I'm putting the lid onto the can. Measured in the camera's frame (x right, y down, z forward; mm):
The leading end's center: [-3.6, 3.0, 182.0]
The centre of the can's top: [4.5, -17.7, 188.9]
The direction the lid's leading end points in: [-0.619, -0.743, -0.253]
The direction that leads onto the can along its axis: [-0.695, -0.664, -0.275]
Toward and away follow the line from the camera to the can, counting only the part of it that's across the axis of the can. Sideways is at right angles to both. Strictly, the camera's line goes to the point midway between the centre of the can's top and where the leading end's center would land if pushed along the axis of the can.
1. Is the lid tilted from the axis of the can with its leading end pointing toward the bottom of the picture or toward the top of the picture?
up

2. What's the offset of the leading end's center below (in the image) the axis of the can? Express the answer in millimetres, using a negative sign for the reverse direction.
+20.3

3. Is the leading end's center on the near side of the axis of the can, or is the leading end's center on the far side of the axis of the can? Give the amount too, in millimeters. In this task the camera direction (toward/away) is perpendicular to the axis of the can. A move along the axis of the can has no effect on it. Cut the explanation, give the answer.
9.6 mm to the near side
